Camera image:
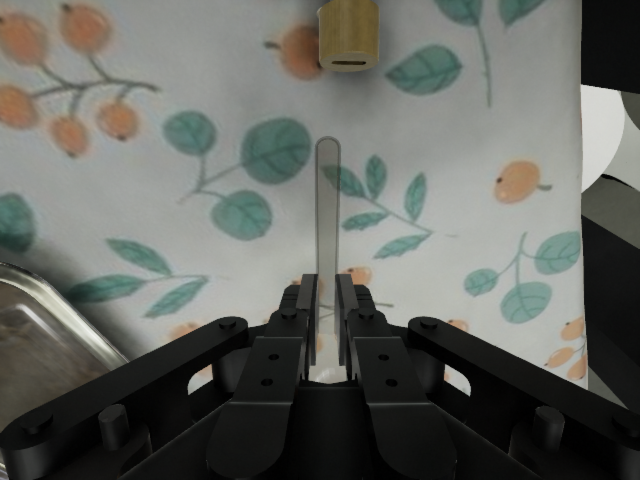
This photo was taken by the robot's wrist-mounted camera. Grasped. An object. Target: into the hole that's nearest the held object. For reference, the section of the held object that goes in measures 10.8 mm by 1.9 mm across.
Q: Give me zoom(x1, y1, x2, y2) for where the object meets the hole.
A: zoom(230, 30, 460, 260)
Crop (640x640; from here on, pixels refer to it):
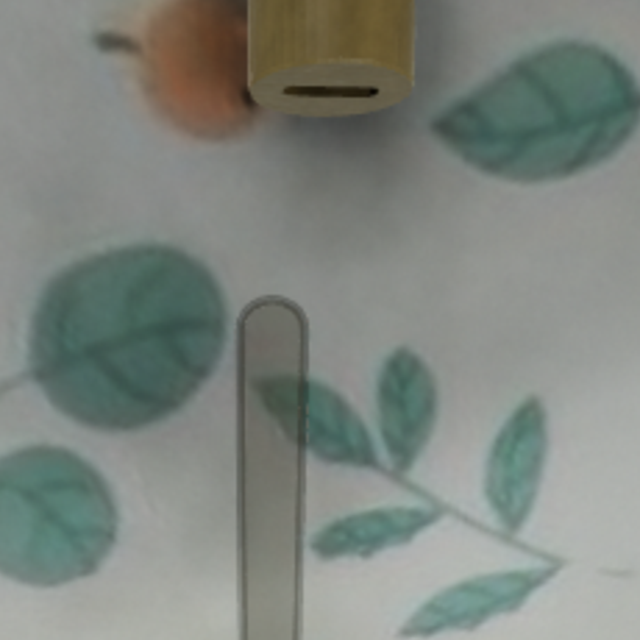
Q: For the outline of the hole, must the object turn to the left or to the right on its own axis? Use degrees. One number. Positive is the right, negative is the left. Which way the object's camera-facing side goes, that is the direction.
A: 12
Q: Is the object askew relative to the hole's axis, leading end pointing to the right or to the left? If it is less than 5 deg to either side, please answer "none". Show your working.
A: Leading end at (272, 294)
30 mm back along its center line: (271, 502)
If it were straight, that would be at (272, 504)
The difference has a component of 2.1 px to the left
At about 6.7 px/mm, that's 2.1 / 6.7 = 0.3 mm
Its back end leans asin(0.3 / 30) = 1° that way, so its leading end points to the right
=> none
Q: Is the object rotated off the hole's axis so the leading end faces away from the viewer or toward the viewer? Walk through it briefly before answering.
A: If it were straight, the object would be seen about 83° from end-on
It's seen about 88° from end-on
Its back end leans 88 - 83 = 5° away from the viewer, so its leading end points toward the viewer
=> toward
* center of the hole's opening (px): (330, 91)
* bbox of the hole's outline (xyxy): [282, 85, 379, 97]
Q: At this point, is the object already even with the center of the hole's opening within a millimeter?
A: no
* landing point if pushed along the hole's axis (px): (271, 98)
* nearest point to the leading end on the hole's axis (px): (329, 292)
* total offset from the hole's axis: 8.4 mm
